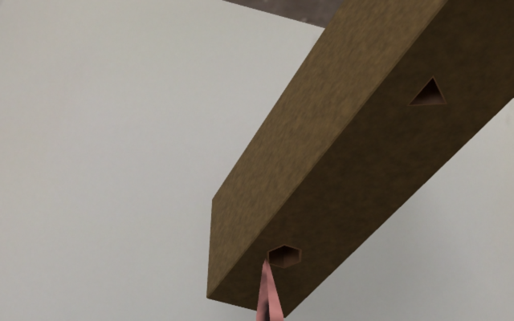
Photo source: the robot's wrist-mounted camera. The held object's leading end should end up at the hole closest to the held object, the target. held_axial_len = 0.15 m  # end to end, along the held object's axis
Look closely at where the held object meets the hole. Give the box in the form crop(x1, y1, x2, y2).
crop(210, 191, 340, 321)
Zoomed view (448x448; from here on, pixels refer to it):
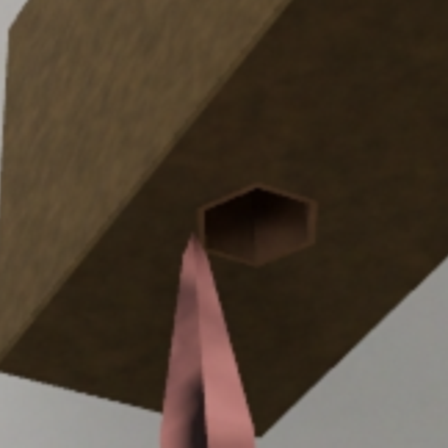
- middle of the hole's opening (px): [257, 226]
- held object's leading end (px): [193, 231]
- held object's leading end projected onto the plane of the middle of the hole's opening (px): [192, 211]

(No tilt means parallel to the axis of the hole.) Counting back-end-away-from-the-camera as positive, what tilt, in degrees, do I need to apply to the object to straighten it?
7.8 degrees

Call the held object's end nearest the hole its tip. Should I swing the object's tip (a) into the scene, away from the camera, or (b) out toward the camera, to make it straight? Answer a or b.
b

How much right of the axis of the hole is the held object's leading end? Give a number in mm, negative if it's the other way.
-4.9

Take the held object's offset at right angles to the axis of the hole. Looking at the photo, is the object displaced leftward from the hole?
Yes
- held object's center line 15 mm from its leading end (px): [203, 390]

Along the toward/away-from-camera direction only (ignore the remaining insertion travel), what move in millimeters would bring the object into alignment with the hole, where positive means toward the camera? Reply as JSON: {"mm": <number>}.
{"mm": -2.3}

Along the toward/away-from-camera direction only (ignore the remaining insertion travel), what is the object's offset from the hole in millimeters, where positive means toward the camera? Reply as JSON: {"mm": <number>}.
{"mm": 2.3}
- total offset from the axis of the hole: 5.4 mm
